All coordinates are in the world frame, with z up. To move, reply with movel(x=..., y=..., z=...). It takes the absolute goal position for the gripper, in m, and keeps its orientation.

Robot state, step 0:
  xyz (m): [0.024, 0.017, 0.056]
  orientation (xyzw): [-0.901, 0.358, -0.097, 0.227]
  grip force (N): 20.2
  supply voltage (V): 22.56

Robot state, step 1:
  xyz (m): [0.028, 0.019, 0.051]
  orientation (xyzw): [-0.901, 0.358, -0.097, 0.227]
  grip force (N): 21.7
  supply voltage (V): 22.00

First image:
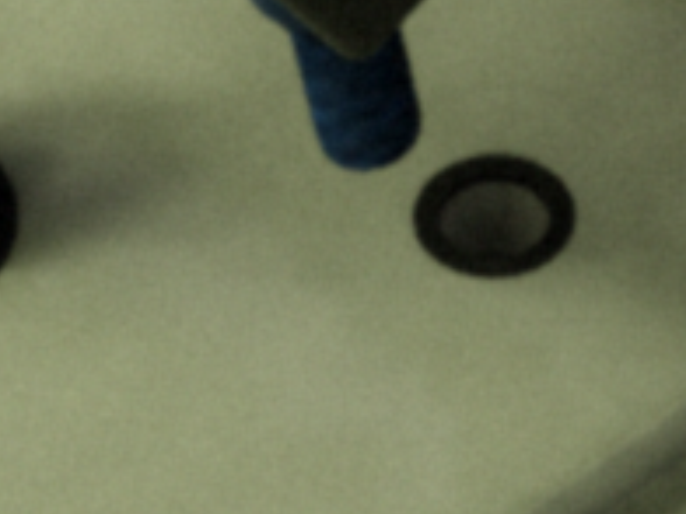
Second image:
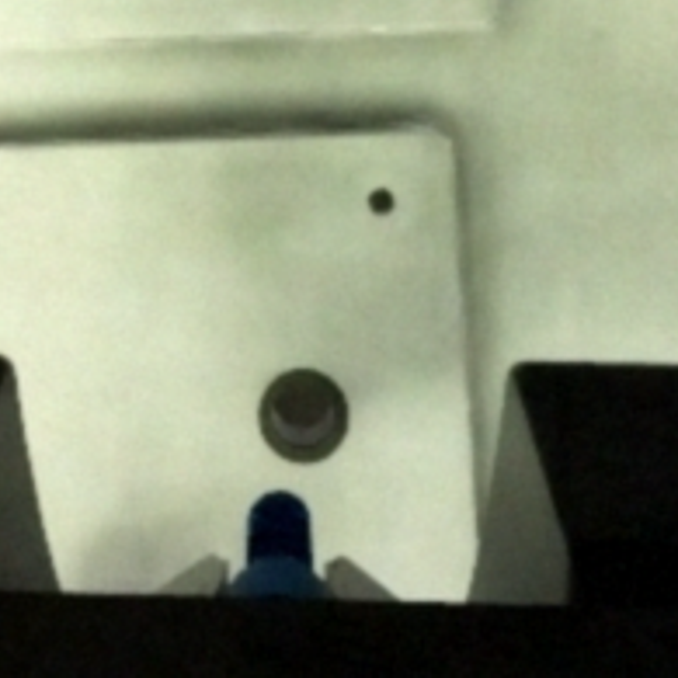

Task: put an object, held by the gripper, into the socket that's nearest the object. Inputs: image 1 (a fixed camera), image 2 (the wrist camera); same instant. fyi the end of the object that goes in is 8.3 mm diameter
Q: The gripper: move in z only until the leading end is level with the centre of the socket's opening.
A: movel(x=0.028, y=0.019, z=0.037)
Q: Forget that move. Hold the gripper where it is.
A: movel(x=0.028, y=0.019, z=0.051)
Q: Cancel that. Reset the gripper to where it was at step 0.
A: movel(x=0.024, y=0.017, z=0.056)
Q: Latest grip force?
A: 21.7 N
